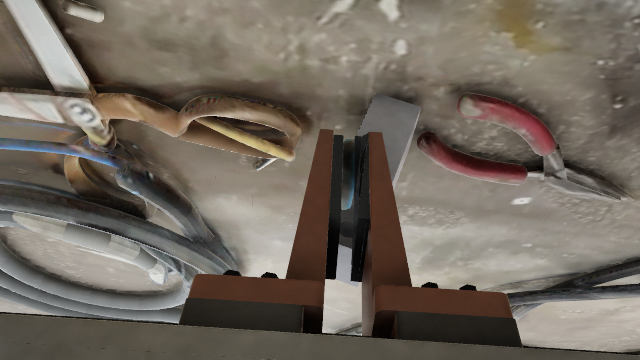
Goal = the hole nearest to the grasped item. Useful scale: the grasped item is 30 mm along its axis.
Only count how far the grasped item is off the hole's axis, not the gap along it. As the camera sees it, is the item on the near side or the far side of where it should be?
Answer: the far side
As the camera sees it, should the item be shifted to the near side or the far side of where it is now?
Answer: the near side
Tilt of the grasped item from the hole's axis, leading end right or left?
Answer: Right
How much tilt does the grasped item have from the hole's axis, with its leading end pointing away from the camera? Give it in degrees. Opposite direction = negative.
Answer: -12
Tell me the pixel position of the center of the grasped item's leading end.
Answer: [344, 207]
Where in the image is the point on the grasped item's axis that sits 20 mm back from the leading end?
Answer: [348, 164]
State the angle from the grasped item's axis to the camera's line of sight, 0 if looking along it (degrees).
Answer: 43
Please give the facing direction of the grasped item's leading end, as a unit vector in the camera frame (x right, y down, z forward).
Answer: [-0.03, 0.72, 0.69]
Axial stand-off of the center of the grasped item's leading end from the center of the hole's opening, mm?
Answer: 6 mm
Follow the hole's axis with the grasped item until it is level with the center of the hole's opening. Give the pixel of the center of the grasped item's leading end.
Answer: [343, 215]
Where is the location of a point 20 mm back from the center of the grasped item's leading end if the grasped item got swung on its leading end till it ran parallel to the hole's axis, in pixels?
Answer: [348, 175]
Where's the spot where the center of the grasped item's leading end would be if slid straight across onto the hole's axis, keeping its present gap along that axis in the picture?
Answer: [349, 221]
